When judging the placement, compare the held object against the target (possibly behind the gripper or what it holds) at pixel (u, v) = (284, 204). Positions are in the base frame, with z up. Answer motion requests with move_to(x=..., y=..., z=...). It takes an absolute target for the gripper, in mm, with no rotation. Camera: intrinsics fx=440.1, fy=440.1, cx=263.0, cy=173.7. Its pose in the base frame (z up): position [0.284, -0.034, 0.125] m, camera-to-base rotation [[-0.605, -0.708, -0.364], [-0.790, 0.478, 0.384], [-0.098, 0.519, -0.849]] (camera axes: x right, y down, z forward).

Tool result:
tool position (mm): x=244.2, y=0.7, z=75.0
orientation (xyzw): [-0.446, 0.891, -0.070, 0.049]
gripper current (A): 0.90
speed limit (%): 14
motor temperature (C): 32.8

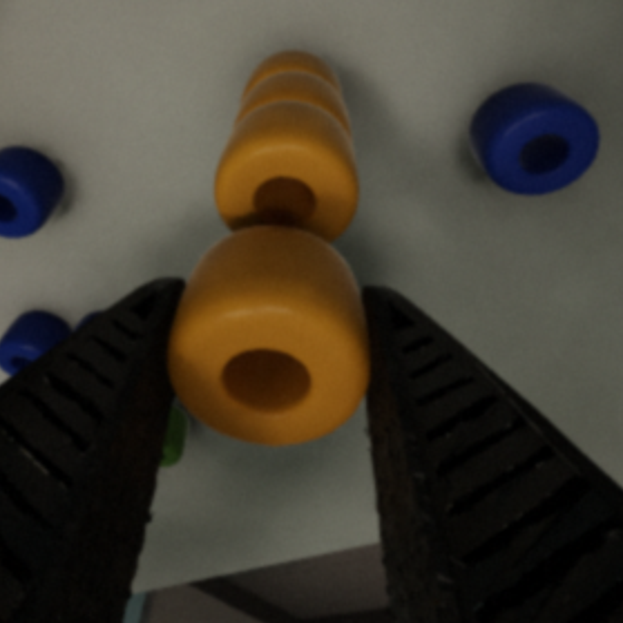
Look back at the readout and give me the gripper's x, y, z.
x=244.2, y=0.7, z=75.0
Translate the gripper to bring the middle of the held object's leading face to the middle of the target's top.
move_to(x=250.1, y=-5.0, z=62.1)
